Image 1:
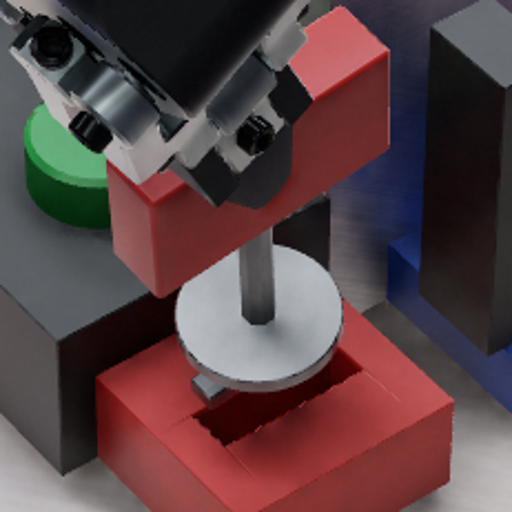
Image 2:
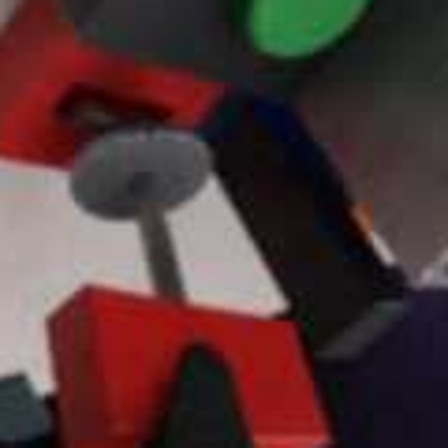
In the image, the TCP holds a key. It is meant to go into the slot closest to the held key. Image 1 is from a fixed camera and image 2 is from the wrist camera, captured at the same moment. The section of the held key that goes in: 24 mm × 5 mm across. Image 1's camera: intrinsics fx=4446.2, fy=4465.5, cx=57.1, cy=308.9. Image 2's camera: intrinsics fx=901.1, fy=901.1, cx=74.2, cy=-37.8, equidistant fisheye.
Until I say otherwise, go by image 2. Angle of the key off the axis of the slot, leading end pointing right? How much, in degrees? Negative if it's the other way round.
10
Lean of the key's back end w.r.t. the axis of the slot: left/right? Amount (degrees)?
Left, 10°
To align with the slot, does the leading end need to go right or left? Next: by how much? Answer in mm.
Left, 1.1 mm
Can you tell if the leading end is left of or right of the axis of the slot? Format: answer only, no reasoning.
Right
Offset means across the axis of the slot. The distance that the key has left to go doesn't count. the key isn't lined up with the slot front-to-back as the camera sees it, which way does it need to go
back, away from the camera
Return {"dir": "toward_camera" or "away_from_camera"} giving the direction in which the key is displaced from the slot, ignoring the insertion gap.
{"dir": "toward_camera"}
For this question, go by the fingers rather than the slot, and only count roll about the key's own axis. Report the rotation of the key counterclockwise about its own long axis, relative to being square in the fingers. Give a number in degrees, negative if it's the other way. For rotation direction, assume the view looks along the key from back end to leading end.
-6
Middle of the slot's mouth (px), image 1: (278, 392)
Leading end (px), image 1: (261, 366)
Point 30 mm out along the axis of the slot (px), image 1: (280, 256)
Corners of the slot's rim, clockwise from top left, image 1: (194, 415), (331, 340), (361, 369), (224, 444)
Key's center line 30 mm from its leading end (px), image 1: (256, 255)
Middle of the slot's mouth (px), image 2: (117, 112)
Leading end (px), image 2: (126, 118)
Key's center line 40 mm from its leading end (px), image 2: (171, 298)
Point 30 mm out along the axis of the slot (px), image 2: (176, 229)
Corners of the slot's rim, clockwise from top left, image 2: (73, 84), (177, 111), (156, 137), (51, 113)
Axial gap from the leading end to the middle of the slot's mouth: 4.7 mm
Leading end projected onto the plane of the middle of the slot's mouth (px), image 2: (118, 102)
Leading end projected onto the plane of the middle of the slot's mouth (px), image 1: (261, 387)
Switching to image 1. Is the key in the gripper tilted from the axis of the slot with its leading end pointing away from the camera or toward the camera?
Away
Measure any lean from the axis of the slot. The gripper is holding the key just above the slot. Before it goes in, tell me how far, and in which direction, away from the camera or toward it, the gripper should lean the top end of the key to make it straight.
10 degrees, away from the camera
